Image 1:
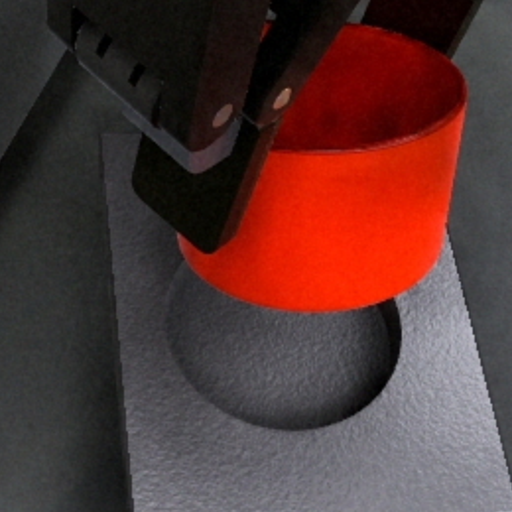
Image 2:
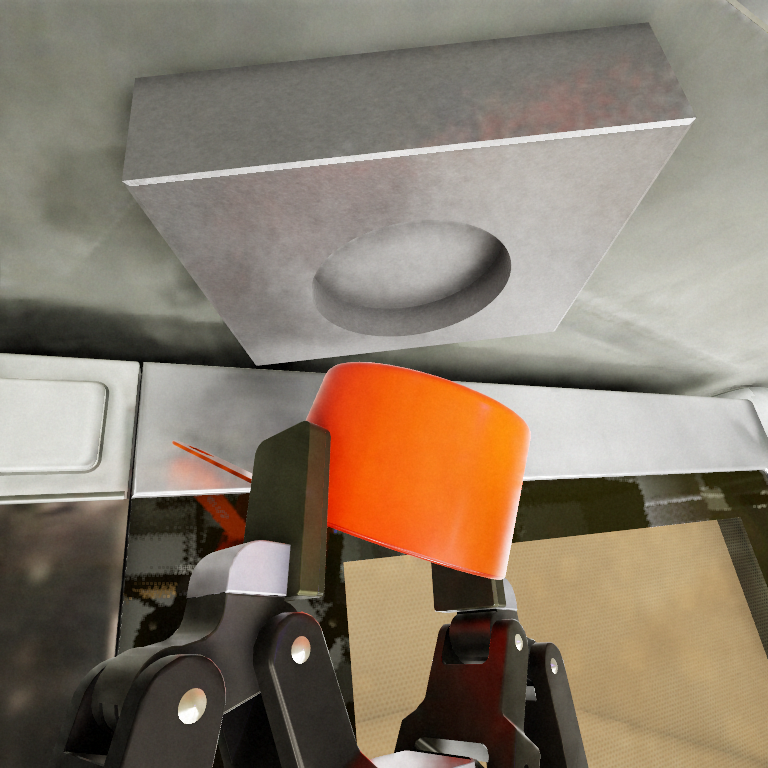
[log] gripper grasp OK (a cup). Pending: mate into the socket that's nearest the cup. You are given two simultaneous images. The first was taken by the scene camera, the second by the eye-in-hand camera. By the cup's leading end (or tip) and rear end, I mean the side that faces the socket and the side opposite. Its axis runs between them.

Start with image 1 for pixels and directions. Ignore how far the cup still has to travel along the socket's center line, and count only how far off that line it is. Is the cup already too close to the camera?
No
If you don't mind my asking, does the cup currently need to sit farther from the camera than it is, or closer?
closer
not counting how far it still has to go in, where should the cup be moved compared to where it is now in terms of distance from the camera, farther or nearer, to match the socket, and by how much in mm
nearer, 1 mm
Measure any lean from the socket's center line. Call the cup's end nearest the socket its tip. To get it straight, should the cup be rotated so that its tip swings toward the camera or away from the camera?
Away from the camera
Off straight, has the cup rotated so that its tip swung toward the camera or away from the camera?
Toward the camera
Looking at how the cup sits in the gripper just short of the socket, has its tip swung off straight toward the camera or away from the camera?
Its tip has swung 21° toward the camera.
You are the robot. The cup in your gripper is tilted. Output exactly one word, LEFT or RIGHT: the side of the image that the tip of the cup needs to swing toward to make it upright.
LEFT
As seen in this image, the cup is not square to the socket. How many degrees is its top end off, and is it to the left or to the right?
15 degrees, to the left
